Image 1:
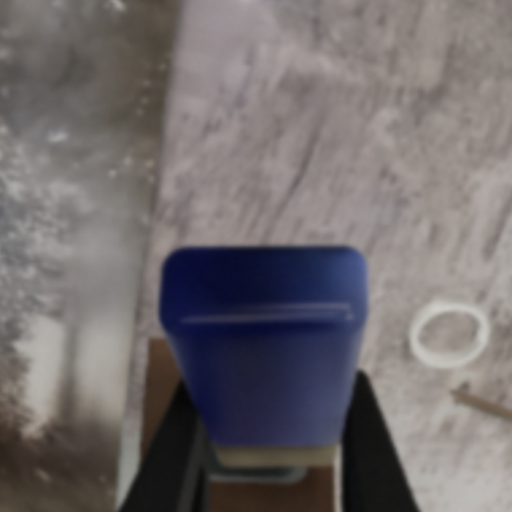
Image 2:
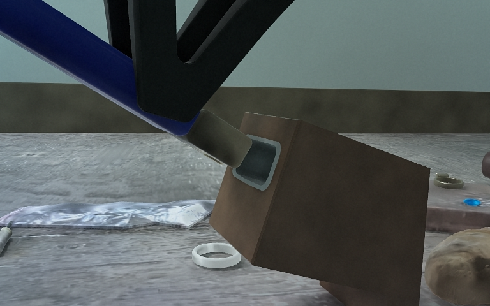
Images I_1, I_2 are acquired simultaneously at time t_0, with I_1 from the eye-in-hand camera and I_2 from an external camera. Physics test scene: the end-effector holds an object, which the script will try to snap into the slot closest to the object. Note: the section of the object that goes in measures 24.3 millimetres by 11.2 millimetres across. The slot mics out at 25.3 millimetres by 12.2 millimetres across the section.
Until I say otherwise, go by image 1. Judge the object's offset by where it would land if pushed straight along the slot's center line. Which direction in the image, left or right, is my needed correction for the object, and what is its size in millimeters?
Left, 8.5 mm

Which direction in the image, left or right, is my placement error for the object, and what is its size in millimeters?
Right, 8.5 mm

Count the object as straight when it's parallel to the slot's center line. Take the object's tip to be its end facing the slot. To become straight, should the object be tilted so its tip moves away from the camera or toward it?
It should be tilted so its tip moves toward the camera.

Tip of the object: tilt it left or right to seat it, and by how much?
Left by 4°

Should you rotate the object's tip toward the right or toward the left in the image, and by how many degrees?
Toward the left, 4°
